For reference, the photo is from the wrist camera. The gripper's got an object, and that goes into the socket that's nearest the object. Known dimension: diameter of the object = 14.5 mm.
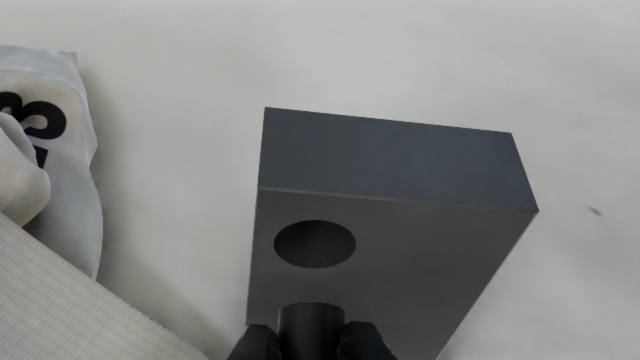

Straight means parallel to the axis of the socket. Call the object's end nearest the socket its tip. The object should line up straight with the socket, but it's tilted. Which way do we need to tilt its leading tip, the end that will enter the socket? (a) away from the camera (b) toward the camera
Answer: a

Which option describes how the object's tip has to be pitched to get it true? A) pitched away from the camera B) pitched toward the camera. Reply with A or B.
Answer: A

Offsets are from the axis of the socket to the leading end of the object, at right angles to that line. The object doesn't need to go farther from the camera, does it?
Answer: No, it doesn't.

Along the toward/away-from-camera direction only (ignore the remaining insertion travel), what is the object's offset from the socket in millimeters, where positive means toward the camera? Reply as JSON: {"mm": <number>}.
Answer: {"mm": -2.6}
